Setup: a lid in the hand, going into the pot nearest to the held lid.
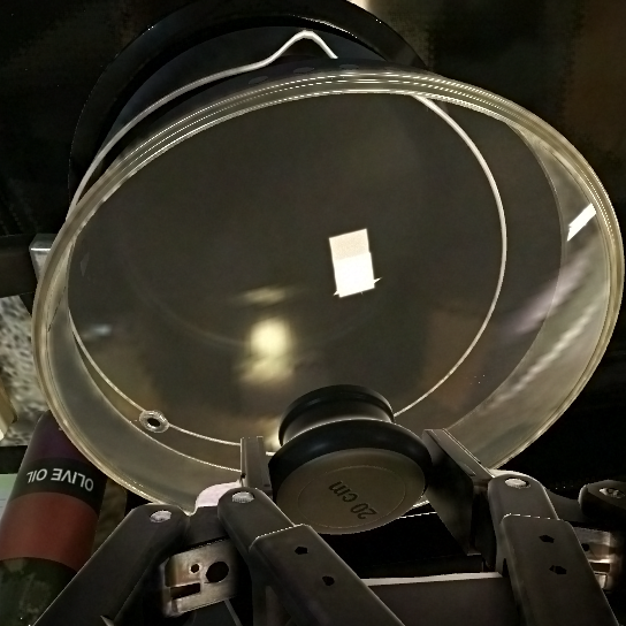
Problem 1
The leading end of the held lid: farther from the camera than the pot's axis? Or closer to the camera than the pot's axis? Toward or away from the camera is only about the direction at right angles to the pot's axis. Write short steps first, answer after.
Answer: Leading end at (313, 330), pot at (284, 306)
Gap along the axis ≈ 34.5 mm
Pushed straight in, it lands at (304, 285)
Its miss has a component of 16.2 px closer to the camera
Scale that way ≈ 1.79 px/mm
Offset = 16.2 / 1.79 = 9.1 mm
Final answer: Closer
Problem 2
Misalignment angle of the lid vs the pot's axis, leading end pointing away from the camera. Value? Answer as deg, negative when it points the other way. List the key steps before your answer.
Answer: Leading end at (313, 330)
50 mm back along its center line: (334, 422)
If it were straight, that would be at (333, 419)
The difference has a component of 3.0 px farther from the camera
At about 1.98 px/mm, that's 3.0 / 1.98 = 1.5 mm
Its back end leans asin(1.5 / 50) = 2° that way, so its leading end points closer to the camera
Final answer: -2
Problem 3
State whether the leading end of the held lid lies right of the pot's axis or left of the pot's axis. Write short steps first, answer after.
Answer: Leading end at (313, 330), pot at (284, 306)
Gap along the axis ≈ 34.5 mm
Pushed straight in, it lands at (304, 285)
Its miss has a component of 23.0 px right
Scale that way ≈ 2.14 px/mm
Offset = 23.0 / 2.14 = 10.7 mm
Final answer: Right
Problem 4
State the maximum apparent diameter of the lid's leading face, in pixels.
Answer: 506
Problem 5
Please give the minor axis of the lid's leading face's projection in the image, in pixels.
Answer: 405
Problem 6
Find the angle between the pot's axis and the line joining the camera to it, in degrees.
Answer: 35
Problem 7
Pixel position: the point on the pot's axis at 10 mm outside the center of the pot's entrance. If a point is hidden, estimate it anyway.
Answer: (286, 318)
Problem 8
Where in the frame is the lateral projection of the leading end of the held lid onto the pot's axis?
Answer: (291, 352)
